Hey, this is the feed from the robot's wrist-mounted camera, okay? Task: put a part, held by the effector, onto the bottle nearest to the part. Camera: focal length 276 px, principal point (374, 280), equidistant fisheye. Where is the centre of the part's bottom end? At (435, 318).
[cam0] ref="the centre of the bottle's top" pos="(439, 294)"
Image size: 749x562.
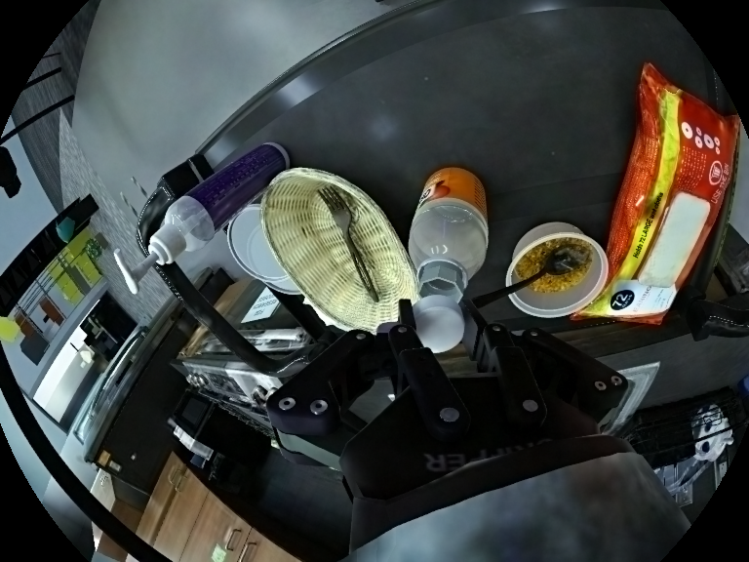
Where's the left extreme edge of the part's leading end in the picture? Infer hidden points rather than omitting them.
(407, 316)

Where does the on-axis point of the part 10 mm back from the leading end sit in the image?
(436, 328)

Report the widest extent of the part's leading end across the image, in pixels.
55

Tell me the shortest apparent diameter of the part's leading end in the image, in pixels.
44

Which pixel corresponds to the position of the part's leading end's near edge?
(437, 294)

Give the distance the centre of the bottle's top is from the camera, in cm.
17.0 cm

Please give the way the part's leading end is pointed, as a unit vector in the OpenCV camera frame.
[0.09, -0.47, 0.88]

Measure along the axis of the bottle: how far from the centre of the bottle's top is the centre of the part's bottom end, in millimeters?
10.2 mm

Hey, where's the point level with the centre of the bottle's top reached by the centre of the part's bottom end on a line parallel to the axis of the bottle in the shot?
(437, 306)

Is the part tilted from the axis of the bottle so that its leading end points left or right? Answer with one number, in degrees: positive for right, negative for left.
-10.9

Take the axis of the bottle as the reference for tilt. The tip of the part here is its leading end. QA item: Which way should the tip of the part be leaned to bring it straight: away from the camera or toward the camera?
The tip should be leaned 16.3° toward the camera.

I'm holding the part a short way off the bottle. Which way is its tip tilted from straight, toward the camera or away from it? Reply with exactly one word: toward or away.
away

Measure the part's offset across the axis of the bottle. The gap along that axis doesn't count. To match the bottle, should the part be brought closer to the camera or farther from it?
Closer
